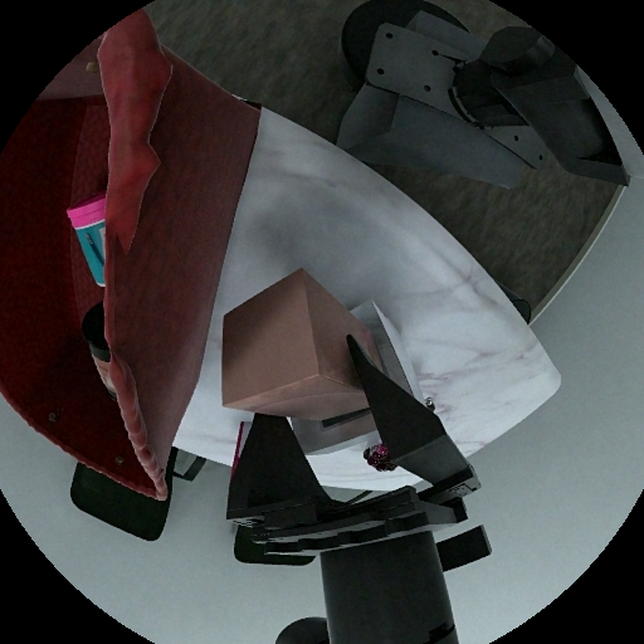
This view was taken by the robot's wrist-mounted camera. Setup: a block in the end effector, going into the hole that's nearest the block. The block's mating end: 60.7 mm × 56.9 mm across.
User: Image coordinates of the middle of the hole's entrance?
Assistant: [346, 381]
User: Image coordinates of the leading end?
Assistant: [346, 377]
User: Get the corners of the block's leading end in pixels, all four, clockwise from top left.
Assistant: [310, 358], [372, 332], [391, 400], [320, 420]
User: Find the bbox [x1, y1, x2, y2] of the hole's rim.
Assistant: [308, 334, 394, 428]
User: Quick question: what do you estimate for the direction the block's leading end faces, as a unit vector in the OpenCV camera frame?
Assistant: [0.51, 0.37, 0.77]
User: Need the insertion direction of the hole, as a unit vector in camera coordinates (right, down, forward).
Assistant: [0.52, 0.40, 0.75]
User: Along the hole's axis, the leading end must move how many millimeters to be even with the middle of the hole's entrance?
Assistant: 2.5 mm
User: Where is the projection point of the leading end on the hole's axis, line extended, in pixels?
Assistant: [345, 381]
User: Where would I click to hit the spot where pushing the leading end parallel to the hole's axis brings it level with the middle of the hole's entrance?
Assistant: [347, 378]
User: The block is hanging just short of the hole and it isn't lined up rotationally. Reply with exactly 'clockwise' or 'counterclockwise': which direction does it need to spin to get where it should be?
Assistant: counterclockwise
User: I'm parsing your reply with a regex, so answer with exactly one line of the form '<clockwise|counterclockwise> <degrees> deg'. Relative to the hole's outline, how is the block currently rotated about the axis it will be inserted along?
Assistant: clockwise 6 deg
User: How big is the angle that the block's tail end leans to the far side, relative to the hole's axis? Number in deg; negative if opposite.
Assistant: -1
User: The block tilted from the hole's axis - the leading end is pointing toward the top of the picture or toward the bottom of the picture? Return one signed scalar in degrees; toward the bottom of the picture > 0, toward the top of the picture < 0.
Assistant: -1
